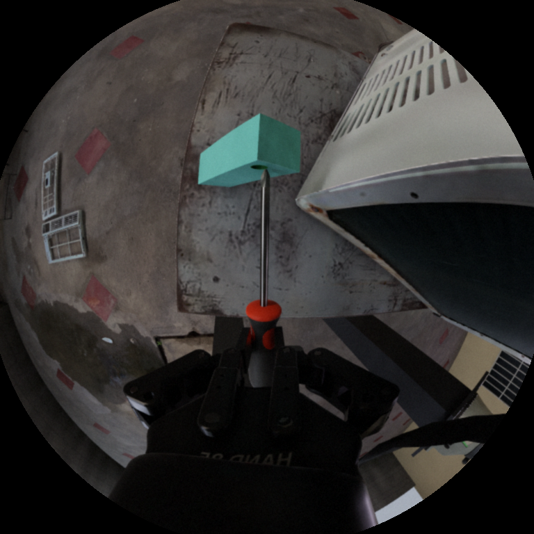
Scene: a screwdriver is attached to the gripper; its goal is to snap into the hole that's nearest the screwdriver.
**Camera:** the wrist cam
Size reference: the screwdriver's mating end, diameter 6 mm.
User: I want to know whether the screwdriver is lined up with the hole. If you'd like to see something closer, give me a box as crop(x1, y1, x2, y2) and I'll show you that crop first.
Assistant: crop(220, 140, 320, 240)
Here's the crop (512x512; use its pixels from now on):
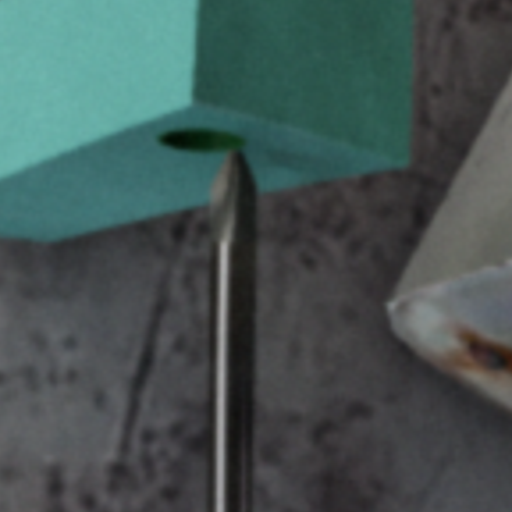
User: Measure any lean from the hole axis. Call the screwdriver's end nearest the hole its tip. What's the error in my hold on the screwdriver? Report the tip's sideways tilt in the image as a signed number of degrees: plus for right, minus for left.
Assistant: -2°
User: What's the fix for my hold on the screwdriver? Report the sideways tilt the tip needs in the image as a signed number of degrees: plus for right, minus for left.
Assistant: 2°
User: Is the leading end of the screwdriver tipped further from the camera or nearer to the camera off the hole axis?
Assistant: Nearer
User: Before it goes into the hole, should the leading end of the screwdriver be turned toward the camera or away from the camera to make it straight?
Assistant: away
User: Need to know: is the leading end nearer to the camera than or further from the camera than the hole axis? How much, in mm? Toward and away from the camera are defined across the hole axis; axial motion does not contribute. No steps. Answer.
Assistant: Further, 0.2 mm
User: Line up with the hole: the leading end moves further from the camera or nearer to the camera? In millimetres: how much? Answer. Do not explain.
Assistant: Nearer, 0.2 mm
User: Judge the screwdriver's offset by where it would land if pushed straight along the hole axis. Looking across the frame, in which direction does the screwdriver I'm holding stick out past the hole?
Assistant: To the right.
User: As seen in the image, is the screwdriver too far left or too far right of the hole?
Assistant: Too far right
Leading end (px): [235, 151]
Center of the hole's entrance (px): [201, 140]
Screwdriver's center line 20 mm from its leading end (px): [232, 306]
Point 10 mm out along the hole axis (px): [197, 216]
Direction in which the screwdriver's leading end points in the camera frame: [0.02, -0.94, -0.35]
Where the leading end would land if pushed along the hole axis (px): [235, 142]
